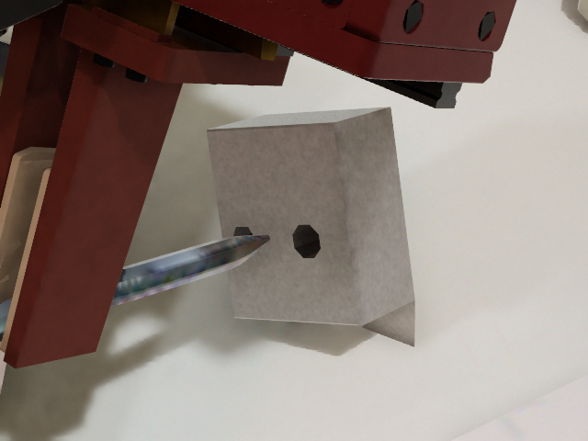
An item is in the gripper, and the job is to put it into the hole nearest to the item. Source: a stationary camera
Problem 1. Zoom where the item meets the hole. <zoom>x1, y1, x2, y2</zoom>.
<zoom>190, 140, 350, 300</zoom>
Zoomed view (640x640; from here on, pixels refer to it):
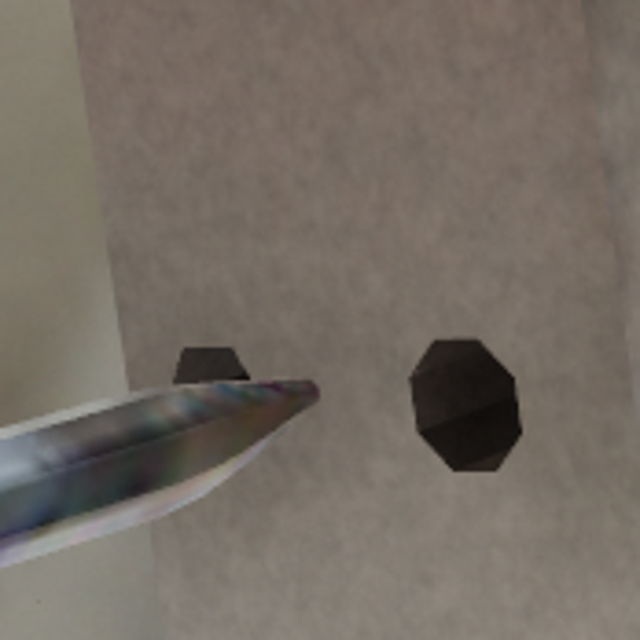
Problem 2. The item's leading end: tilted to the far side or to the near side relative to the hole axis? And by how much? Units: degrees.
0°
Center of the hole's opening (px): (465, 405)
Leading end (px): (313, 390)
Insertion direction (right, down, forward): [0.61, -0.22, 0.76]
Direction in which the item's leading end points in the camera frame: [0.61, -0.22, 0.76]
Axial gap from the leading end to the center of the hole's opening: 14 mm
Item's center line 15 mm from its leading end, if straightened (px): (158, 447)
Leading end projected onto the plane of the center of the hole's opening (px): (451, 340)
